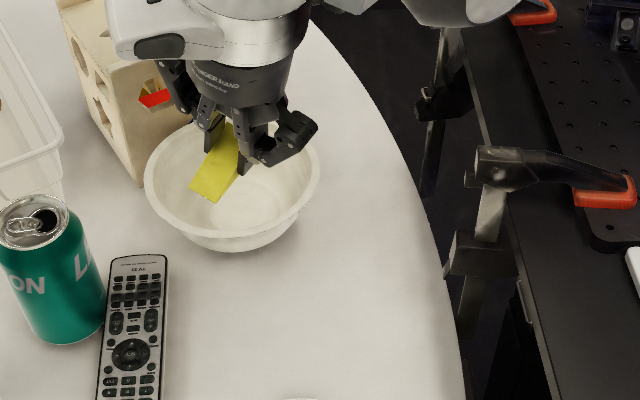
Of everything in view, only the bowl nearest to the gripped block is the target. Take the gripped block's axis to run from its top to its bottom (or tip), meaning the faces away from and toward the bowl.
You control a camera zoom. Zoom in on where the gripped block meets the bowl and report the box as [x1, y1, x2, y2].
[50, 20, 340, 310]
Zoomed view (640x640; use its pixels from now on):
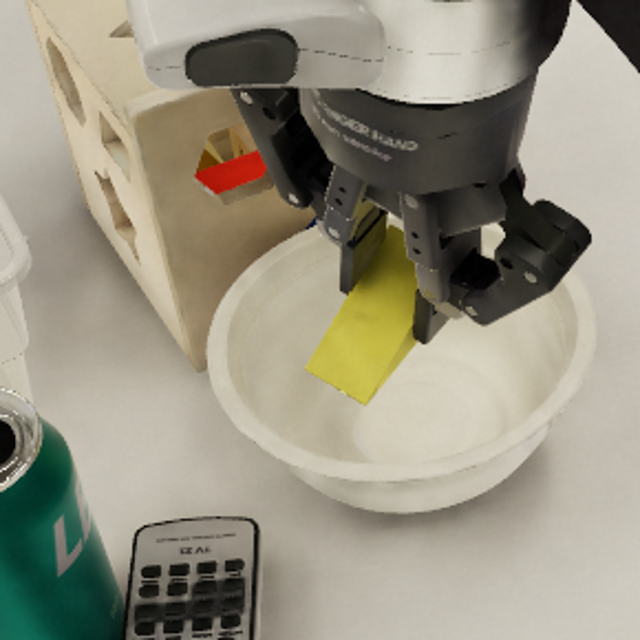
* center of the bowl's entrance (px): x=403, y=332
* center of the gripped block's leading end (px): x=382, y=331
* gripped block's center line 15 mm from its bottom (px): x=377, y=311
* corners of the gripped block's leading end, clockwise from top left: x=397, y=259, x=457, y=293, x=366, y=406, x=305, y=370
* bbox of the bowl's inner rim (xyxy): [229, 218, 575, 463]
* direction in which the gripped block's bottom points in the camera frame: [0.03, 0.48, 0.88]
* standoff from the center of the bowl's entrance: 11 mm
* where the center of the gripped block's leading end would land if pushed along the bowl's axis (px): x=385, y=351
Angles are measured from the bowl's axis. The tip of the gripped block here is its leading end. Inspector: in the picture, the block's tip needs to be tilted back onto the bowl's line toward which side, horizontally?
Left
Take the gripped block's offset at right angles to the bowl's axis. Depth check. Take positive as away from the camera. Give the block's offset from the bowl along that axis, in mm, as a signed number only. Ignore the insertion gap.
-9
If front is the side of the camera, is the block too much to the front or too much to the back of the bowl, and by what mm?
Too much to the front, 9 mm.
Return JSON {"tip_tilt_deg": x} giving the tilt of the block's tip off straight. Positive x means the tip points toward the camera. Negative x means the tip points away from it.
{"tip_tilt_deg": -15}
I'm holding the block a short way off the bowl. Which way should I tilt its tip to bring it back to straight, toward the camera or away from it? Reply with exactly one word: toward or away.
toward
